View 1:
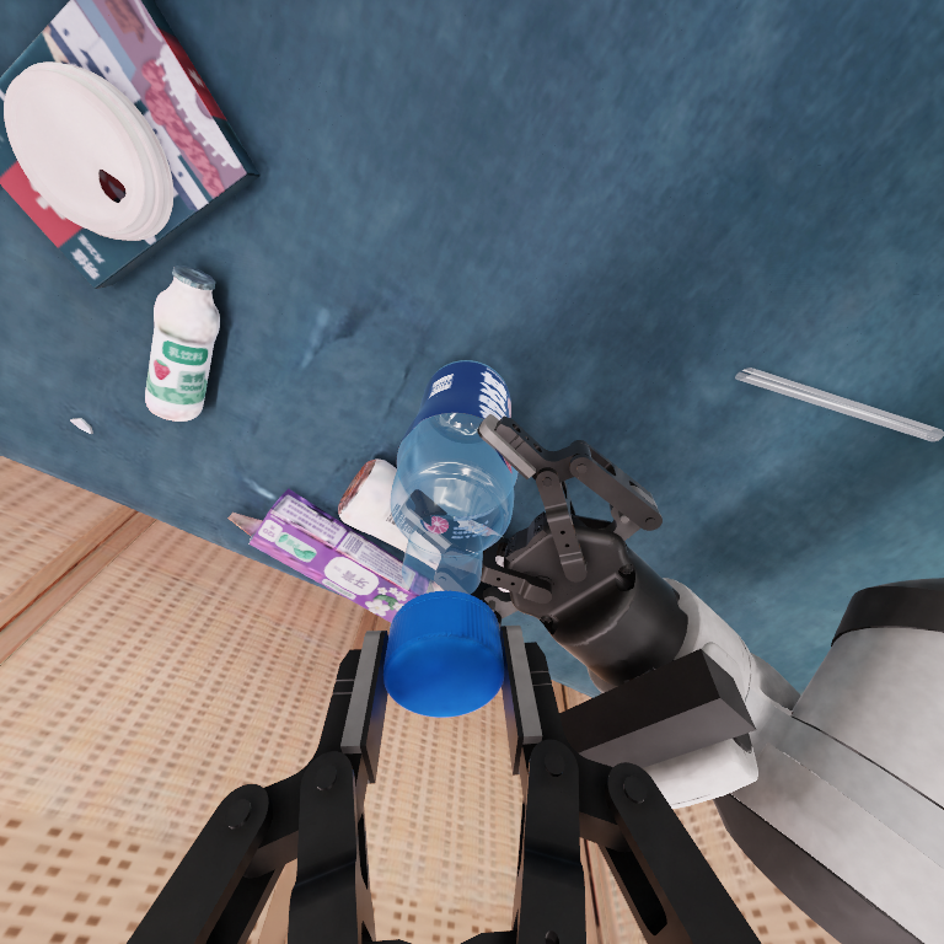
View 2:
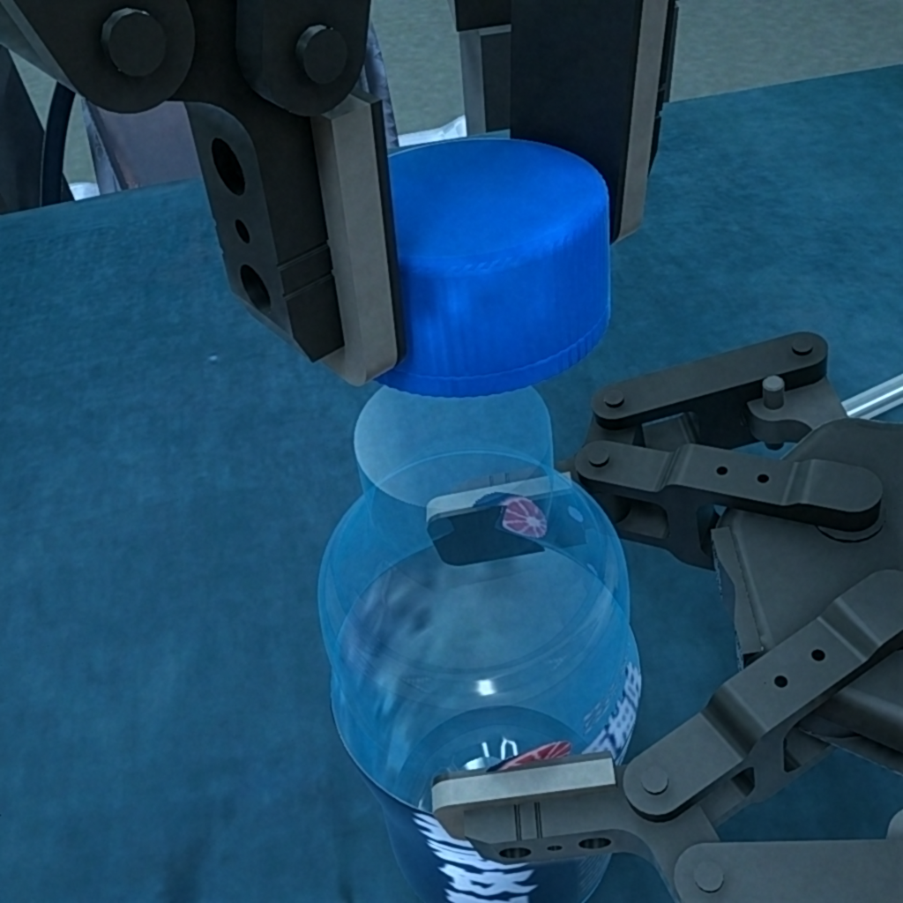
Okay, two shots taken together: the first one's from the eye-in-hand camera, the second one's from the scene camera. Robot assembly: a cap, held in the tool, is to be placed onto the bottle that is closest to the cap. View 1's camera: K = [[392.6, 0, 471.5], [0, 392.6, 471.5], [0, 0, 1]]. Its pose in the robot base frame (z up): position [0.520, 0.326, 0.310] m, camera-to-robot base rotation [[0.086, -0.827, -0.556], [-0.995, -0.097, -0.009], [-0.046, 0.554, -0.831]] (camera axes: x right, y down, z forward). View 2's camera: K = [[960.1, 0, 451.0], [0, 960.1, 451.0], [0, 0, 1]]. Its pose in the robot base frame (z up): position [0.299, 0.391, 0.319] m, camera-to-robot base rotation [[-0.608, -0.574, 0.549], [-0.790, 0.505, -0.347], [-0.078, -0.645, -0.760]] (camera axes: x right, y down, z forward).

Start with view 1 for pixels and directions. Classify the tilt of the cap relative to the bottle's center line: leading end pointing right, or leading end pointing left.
Left

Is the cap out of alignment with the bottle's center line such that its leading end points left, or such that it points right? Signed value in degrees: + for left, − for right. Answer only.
4

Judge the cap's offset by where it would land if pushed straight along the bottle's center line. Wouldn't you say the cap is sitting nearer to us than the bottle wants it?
No

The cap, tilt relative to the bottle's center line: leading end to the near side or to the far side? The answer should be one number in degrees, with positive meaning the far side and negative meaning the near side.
9

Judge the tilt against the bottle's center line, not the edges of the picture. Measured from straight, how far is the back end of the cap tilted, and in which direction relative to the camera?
9°, toward the camera

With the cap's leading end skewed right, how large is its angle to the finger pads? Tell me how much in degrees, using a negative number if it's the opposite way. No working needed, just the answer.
0
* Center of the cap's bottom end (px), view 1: (445, 632)
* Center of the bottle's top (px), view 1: (441, 575)
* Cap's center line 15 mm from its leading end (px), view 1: (444, 667)
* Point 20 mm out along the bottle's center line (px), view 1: (435, 616)
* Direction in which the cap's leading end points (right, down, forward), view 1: [-0.05, -0.43, 0.90]
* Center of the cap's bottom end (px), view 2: (473, 317)
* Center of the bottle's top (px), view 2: (451, 429)
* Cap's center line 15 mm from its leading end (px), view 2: (463, 226)
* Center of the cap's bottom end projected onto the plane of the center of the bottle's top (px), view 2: (482, 425)
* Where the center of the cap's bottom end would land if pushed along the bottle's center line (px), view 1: (450, 580)

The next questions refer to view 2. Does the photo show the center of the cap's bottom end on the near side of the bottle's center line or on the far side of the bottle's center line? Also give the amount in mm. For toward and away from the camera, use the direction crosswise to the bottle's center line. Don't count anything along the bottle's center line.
0.1 mm to the far side
